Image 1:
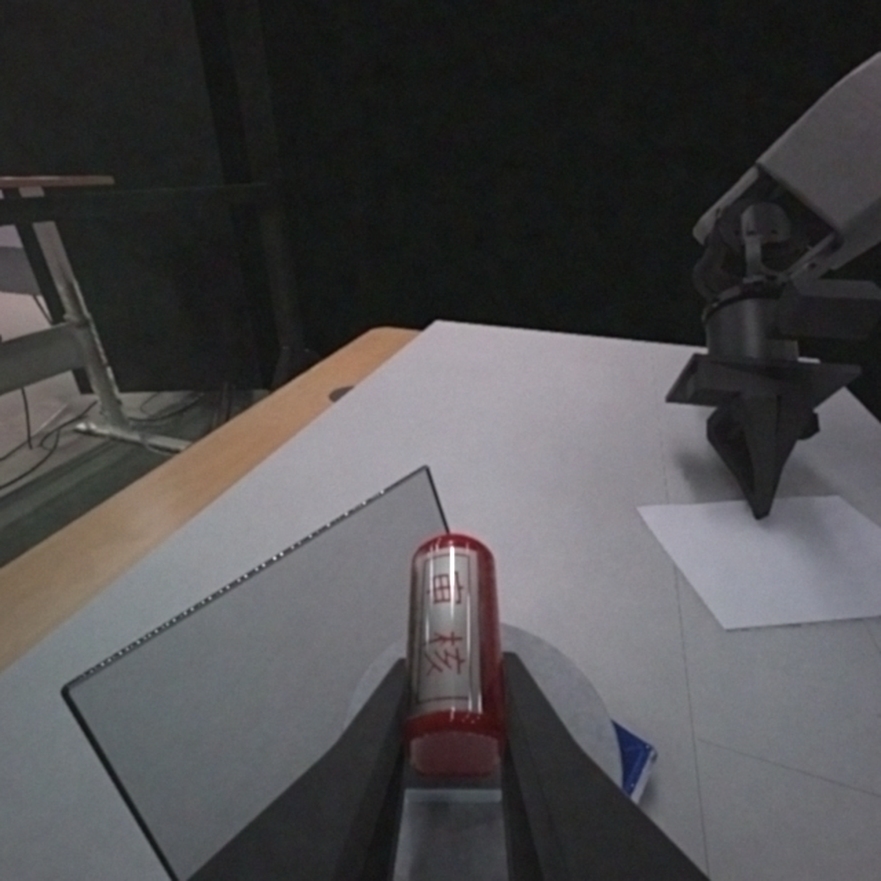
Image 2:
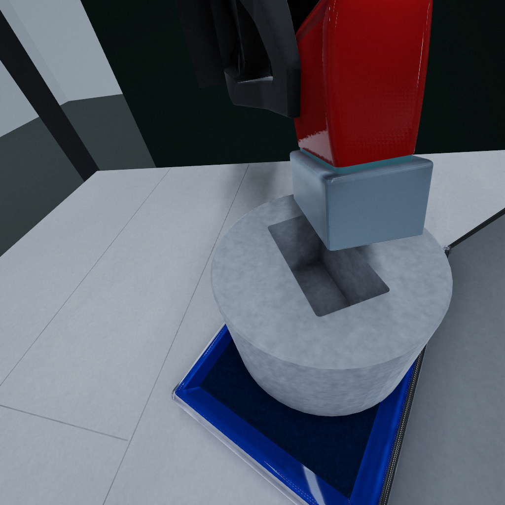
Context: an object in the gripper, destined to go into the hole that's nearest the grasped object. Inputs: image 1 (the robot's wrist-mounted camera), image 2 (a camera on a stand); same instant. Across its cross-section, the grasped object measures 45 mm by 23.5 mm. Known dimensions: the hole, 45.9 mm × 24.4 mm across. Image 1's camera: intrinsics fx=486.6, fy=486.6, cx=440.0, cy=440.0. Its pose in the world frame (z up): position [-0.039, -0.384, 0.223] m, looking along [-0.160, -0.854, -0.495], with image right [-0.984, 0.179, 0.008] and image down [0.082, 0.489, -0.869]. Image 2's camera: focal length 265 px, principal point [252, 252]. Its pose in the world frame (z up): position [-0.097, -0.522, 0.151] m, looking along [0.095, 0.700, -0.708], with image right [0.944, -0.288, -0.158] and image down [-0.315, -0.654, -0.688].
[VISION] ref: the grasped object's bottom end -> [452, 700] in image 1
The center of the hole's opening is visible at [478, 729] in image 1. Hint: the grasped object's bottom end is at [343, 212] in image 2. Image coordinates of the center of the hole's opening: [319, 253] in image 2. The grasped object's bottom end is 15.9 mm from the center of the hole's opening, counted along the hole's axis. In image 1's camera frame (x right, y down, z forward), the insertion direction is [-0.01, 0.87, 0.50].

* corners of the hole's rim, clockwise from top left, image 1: [424, 666], [496, 655], [546, 810], [453, 830]
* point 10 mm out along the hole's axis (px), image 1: [479, 709]
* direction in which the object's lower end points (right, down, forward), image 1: [0.01, 0.69, 0.72]
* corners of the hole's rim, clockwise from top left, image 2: [266, 226], [320, 209], [391, 290], [317, 318]
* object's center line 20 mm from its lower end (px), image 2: [343, 146]
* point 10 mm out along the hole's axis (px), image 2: [319, 233]
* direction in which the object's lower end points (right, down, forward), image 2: [0.17, 0.86, 0.48]
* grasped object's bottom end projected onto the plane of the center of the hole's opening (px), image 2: [339, 247]
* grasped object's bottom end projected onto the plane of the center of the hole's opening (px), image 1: [451, 733]

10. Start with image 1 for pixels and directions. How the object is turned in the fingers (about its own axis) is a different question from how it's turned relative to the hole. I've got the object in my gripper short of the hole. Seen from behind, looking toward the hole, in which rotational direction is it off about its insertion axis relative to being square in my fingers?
Counter-clockwise

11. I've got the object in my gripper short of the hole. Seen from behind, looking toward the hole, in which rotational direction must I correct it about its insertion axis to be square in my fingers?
Clockwise

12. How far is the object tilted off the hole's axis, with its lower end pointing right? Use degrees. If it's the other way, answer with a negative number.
-1

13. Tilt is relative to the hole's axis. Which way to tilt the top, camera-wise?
Away from the camera.

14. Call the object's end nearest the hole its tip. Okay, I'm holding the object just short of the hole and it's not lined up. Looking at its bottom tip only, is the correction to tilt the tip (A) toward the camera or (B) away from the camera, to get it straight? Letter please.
A

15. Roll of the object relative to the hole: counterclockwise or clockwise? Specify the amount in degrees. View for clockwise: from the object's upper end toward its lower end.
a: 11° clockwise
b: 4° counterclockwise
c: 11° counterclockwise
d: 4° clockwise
a

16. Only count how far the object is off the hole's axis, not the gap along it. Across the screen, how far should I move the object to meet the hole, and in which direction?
8 mm to the right

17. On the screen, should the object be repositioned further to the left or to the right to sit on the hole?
It should be repositioned further to the right.
